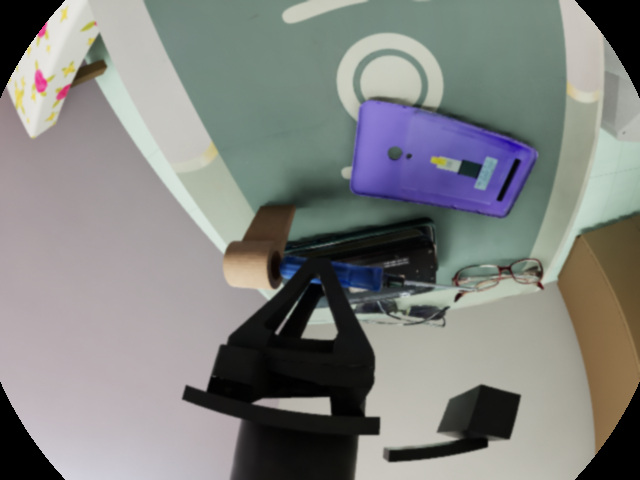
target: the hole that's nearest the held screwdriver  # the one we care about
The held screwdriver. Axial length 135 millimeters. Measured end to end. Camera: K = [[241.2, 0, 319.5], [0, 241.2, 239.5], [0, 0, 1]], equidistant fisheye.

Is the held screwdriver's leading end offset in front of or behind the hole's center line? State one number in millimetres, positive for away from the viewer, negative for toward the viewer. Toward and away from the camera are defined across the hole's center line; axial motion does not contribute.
4.7

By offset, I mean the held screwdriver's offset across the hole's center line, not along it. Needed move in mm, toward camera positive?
4.7 mm

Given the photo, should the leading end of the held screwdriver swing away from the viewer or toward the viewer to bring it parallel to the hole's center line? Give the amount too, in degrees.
5° toward

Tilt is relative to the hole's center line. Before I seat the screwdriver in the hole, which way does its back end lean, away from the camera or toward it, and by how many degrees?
Toward the camera, by 5 degrees.

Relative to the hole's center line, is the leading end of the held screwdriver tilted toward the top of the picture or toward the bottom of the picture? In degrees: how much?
6° up

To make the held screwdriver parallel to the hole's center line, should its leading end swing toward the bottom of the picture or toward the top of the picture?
down

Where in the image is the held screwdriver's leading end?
[282, 265]

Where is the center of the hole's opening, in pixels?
[276, 265]

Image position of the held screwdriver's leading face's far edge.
[286, 266]

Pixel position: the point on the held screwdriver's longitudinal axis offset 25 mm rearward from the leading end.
[316, 271]

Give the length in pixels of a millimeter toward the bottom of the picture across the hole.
1.4

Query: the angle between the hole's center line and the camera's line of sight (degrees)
69

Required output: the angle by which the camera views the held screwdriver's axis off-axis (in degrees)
66

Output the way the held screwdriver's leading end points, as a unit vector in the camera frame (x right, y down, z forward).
[-0.95, -0.10, 0.28]

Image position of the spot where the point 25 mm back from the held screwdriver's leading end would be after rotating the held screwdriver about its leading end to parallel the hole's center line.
[317, 266]

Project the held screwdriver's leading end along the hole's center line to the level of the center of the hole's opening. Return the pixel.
[278, 265]

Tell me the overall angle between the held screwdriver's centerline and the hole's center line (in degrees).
8
